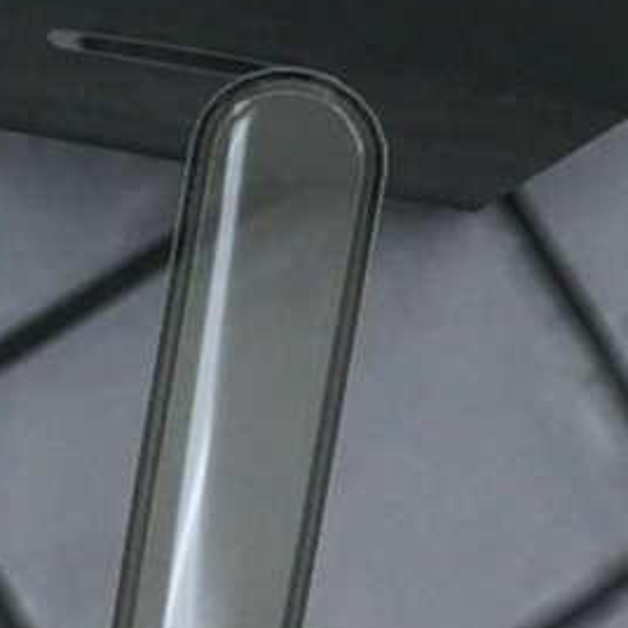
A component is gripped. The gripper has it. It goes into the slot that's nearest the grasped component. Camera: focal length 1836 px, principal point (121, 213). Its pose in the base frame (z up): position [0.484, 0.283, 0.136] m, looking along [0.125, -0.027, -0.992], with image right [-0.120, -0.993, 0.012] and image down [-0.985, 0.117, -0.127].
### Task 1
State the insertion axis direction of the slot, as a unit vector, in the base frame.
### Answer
[0.96, -0.28, 0.00]
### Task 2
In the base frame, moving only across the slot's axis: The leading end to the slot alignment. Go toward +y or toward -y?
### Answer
+y
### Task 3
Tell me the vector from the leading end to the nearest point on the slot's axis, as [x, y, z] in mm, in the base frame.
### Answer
[1.6, 5.5, -4.1]
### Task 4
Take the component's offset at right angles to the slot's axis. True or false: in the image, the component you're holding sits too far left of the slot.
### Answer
False
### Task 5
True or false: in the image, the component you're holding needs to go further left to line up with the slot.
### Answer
True
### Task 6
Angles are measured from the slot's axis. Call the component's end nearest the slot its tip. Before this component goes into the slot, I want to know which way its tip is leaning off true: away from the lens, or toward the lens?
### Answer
Toward the lens
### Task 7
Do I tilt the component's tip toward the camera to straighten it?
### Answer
No.
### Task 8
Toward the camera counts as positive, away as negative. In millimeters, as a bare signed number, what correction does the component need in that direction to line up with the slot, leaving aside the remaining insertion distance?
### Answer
-4
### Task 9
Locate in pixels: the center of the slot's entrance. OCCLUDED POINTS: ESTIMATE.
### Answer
(194, 60)
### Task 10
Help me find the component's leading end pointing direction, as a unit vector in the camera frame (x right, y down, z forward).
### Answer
[0.16, -0.98, -0.06]
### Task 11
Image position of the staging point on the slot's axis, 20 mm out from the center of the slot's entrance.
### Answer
(133, 418)
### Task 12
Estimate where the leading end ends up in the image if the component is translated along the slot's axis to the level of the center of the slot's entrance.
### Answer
(304, 62)
